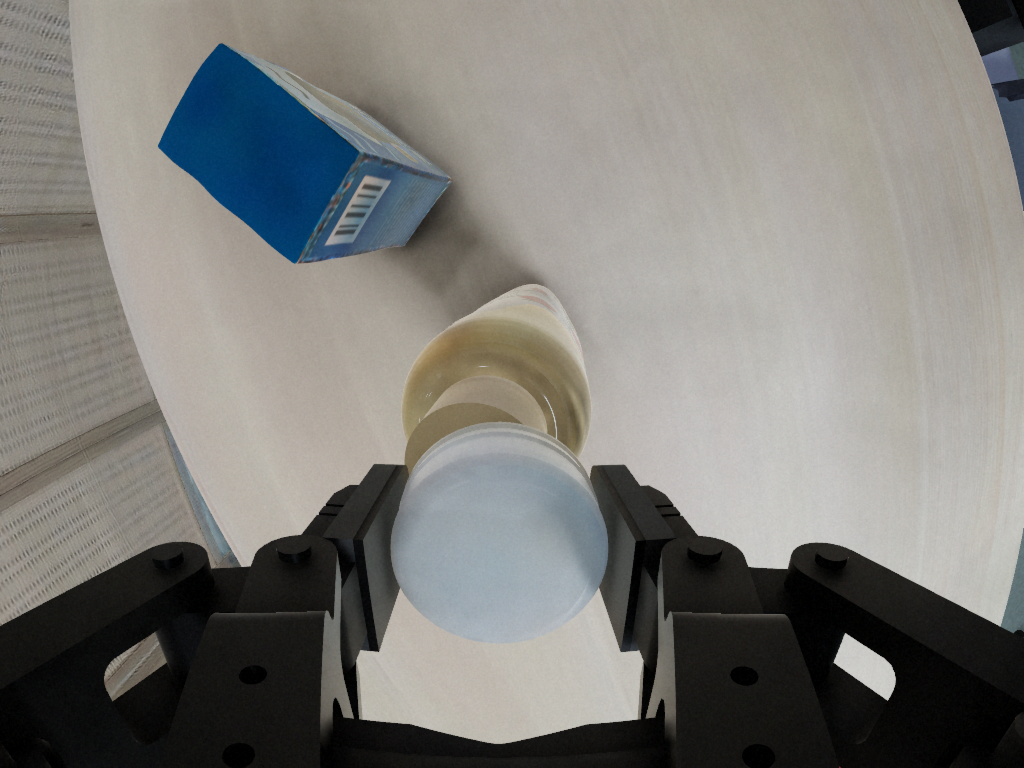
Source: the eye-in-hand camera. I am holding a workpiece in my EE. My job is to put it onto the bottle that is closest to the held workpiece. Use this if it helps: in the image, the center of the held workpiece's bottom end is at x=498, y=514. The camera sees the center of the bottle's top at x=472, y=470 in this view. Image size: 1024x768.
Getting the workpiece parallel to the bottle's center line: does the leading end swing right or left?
right

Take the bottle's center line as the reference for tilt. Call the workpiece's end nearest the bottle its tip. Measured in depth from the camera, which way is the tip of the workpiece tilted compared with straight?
Away from the camera

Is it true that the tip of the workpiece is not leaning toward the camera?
Yes
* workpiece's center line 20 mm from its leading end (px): x=499, y=562
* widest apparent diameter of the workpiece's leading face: 192 px
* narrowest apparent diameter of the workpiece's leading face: 172 px
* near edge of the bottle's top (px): x=492, y=405
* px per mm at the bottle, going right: 4.1
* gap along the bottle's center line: 18.5 mm
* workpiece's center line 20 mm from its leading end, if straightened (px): x=485, y=569
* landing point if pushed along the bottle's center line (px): x=507, y=476
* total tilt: 8.4°
